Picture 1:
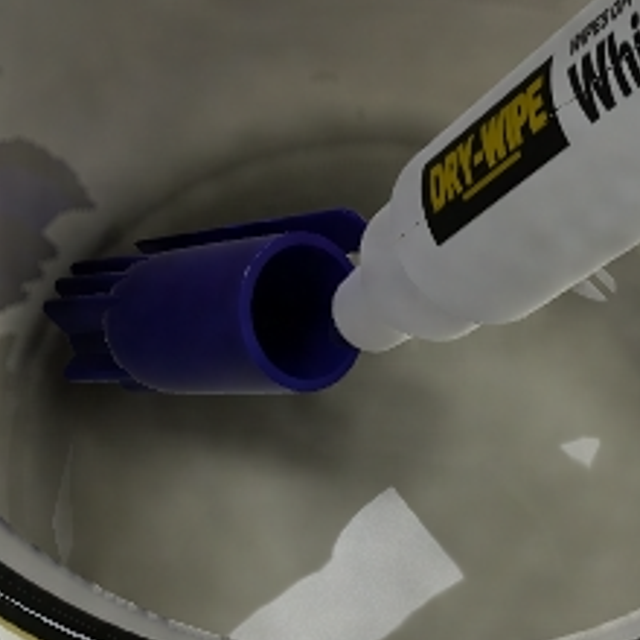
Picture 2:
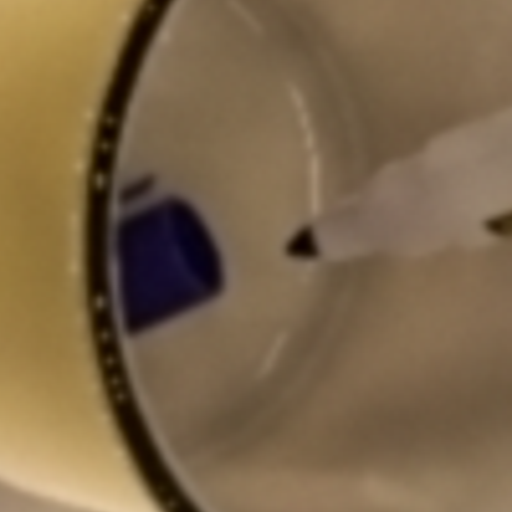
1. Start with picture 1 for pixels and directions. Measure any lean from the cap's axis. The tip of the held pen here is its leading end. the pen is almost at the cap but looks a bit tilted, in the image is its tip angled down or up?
its tip is angled down.

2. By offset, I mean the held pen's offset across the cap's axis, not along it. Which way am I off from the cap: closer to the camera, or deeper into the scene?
Closer to the camera.

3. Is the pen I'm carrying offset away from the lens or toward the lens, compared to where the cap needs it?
It's offset toward the lens.

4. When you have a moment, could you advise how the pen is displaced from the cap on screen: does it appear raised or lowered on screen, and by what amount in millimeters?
Lowered, 2.6 mm

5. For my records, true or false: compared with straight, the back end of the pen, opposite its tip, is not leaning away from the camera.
True
